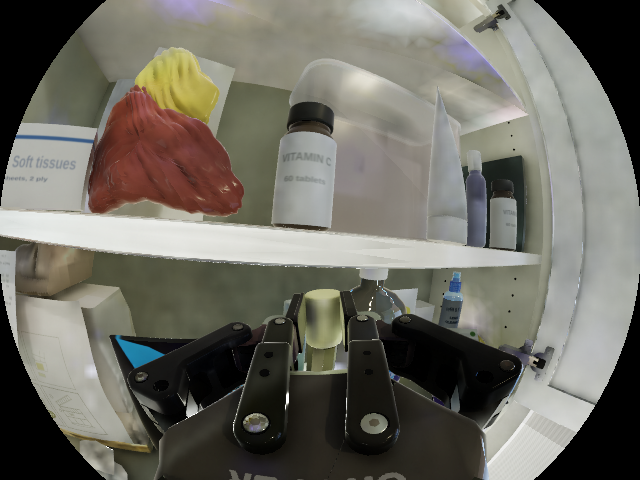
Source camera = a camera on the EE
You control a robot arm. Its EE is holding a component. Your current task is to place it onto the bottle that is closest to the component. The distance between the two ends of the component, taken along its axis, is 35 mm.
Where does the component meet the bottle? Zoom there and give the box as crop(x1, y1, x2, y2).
crop(280, 280, 380, 380)
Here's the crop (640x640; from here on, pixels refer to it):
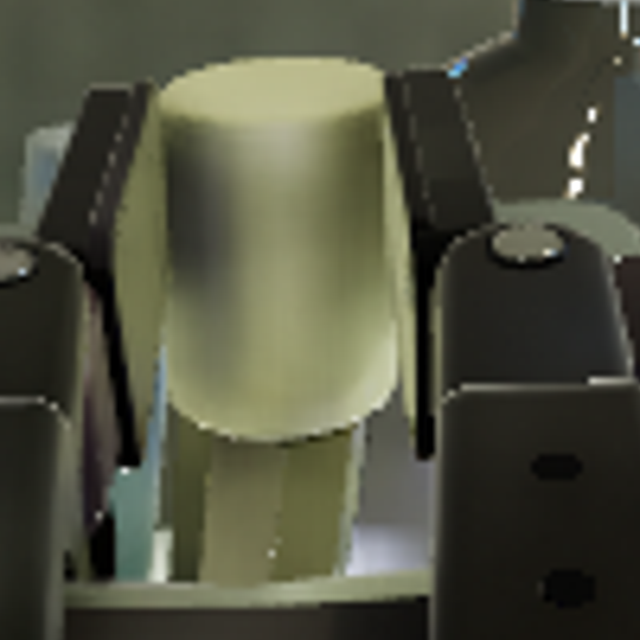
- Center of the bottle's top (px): [275, 401]
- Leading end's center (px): [282, 387]
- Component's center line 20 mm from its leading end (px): [275, 220]
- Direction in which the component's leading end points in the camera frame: [0.04, 1.00, 0.04]
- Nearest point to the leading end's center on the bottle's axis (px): [277, 379]
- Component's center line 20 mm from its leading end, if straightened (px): [298, 219]
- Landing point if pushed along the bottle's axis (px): [280, 409]
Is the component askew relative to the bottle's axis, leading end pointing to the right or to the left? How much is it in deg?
Right, 7 deg
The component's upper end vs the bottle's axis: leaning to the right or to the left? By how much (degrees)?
Left, 7 deg
